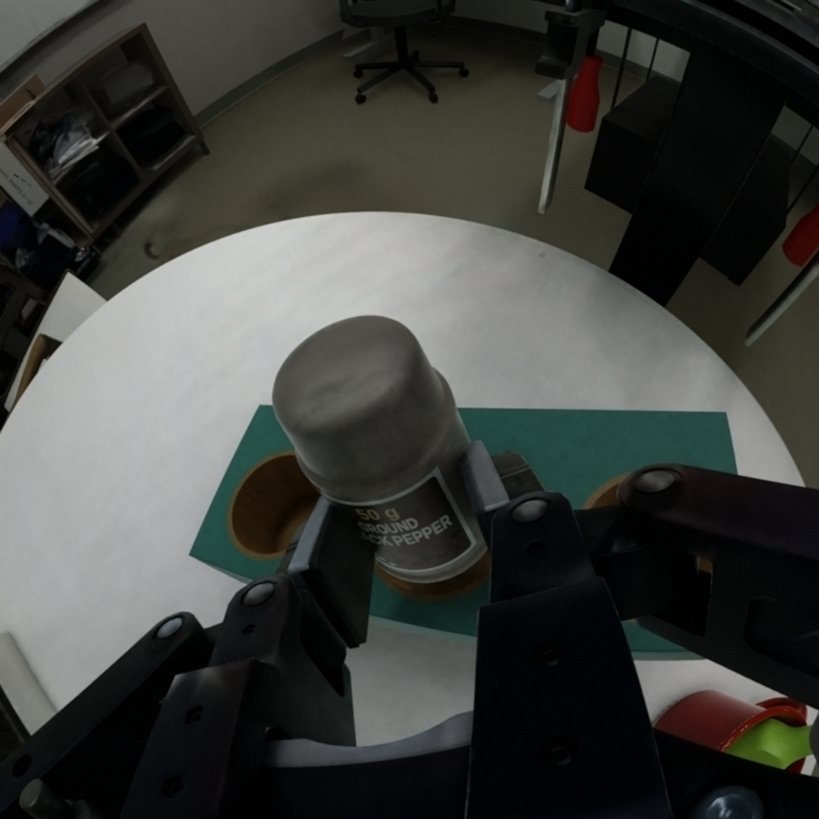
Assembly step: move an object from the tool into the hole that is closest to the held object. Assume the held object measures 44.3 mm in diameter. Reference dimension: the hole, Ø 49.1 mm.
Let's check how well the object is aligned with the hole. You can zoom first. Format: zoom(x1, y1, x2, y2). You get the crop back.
zoom(180, 310, 610, 740)
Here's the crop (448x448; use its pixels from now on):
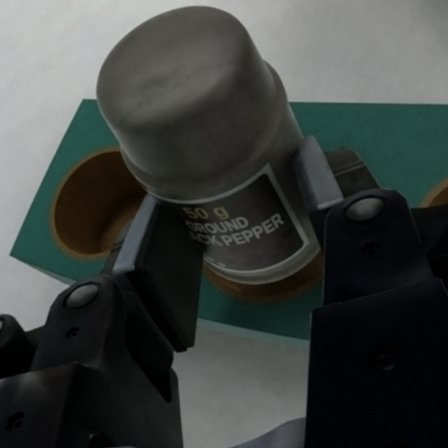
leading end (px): x=260, y=215
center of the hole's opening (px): x=267, y=226
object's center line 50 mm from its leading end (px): x=201, y=115
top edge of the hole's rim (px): x=265, y=165

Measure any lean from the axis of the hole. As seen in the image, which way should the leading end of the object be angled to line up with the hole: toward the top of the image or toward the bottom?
top

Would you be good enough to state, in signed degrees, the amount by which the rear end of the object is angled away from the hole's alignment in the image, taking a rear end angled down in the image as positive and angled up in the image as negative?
-2°

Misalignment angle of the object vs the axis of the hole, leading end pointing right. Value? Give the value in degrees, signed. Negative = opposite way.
-1

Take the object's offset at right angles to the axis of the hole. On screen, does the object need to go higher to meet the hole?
Yes

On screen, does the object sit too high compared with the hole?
No
